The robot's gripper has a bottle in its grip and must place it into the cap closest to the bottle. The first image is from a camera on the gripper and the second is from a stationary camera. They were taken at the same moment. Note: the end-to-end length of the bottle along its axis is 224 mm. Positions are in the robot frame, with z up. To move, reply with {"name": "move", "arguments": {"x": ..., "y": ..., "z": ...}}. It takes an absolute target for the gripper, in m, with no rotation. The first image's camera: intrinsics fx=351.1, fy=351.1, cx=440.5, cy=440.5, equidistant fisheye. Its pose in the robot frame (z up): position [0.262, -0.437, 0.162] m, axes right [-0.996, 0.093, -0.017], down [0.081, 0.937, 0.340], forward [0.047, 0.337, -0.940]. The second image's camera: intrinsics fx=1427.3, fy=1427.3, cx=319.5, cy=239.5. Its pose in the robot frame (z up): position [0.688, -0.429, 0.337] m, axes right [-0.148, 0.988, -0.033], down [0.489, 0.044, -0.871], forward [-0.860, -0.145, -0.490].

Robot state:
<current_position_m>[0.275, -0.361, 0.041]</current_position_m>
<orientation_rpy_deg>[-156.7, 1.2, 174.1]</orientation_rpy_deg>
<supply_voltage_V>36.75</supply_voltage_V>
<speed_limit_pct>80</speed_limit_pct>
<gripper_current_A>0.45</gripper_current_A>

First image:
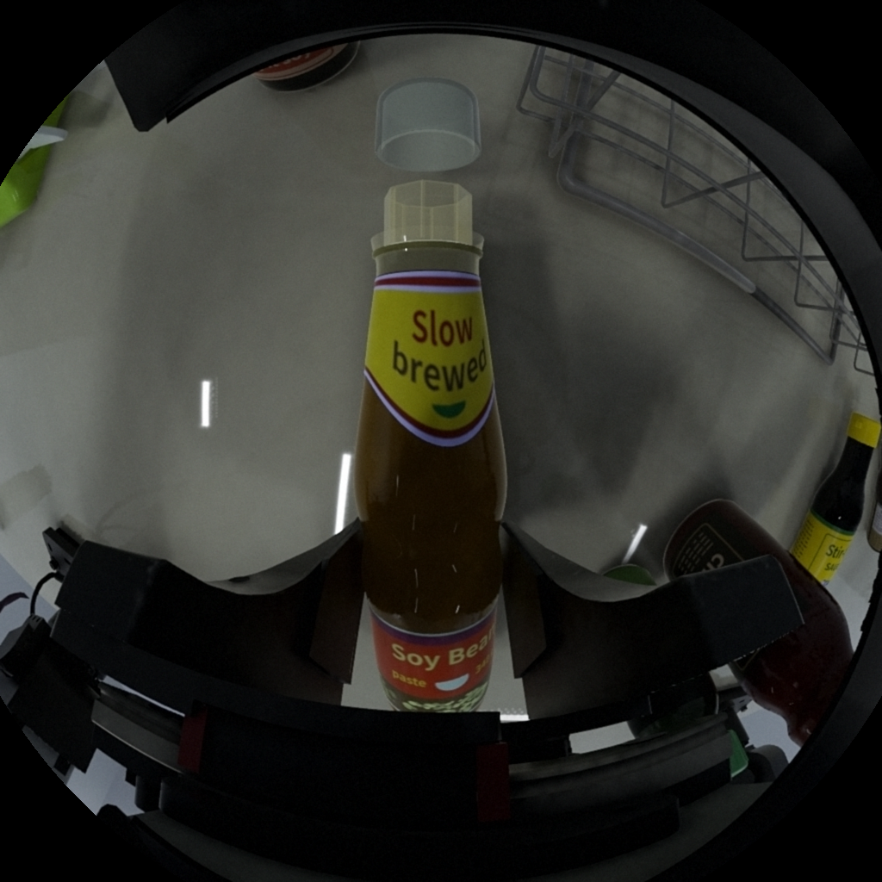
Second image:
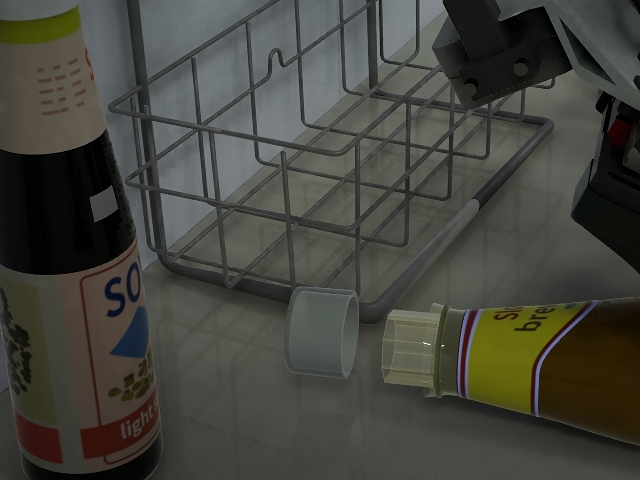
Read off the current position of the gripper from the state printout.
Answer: [0.275, -0.361, 0.041]
